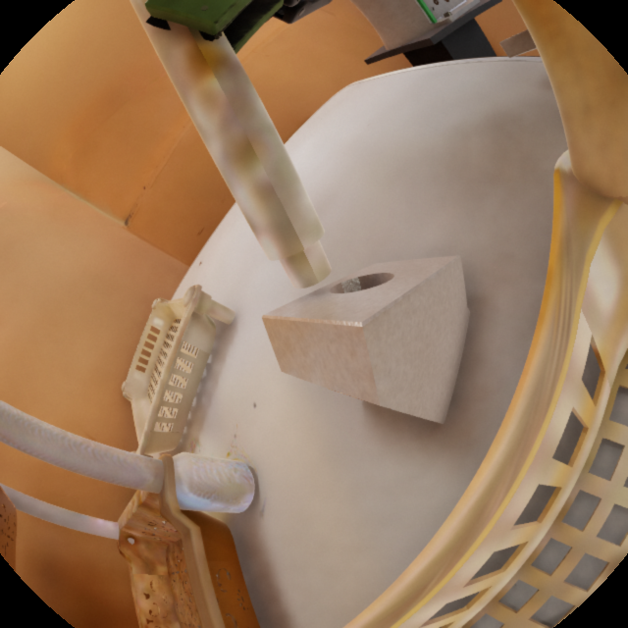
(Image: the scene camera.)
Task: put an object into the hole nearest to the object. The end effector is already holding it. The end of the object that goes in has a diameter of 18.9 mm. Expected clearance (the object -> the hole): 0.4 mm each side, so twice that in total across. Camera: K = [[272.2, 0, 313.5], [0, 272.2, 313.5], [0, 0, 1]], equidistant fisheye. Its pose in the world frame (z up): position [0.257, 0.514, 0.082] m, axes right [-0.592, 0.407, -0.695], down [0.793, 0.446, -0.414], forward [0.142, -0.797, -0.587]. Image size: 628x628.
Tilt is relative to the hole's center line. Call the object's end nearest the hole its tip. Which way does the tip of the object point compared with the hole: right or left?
Right
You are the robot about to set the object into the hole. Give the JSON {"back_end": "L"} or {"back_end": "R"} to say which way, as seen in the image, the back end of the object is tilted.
{"back_end": "L"}
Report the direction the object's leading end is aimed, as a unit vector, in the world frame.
[0.44, 0.11, -0.89]
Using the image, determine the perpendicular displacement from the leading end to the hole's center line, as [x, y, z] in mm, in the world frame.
[-10.3, 11.2, -3.8]
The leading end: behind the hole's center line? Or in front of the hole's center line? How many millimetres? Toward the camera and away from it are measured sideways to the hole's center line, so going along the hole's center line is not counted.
behind, 6.9 mm
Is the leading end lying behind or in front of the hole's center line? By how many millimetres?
behind, 6.9 mm
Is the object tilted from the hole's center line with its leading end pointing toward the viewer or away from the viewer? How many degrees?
away, 16 degrees
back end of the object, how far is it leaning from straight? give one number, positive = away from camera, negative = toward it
-16°
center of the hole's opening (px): (361, 282)
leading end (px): (312, 276)
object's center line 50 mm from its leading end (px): (237, 131)
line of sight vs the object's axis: 67 degrees
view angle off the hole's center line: 78 degrees
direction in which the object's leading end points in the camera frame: [0.41, 0.77, 0.50]
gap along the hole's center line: 4.6 mm
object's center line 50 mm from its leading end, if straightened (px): (268, 131)
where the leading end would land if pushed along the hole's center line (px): (316, 290)
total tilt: 18 degrees
